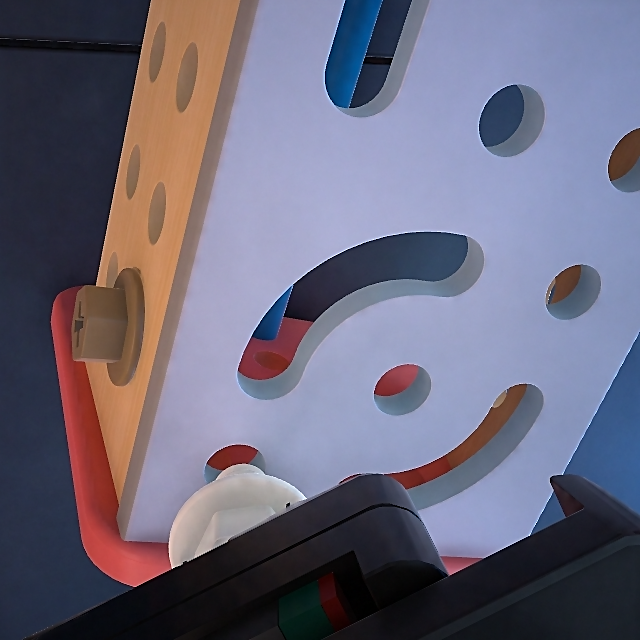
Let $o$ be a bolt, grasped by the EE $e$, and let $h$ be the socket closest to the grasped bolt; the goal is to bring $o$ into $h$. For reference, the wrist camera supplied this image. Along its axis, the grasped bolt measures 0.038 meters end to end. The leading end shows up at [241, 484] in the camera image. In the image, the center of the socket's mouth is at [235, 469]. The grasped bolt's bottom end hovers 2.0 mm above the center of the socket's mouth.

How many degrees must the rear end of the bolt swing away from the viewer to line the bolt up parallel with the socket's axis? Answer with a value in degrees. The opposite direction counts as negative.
14

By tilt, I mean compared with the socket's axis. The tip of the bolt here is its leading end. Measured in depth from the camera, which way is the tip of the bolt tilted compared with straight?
Away from the camera

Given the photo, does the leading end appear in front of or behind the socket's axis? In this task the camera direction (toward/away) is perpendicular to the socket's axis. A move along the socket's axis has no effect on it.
behind

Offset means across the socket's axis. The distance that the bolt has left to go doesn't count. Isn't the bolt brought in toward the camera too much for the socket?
No

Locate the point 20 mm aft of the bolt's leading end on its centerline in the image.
[245, 527]

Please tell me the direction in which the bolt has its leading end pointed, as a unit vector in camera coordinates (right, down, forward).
[-0.15, -0.25, 0.96]

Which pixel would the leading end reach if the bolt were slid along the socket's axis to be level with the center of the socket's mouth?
[240, 479]

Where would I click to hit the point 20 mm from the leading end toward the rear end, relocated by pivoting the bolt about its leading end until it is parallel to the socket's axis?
[255, 542]
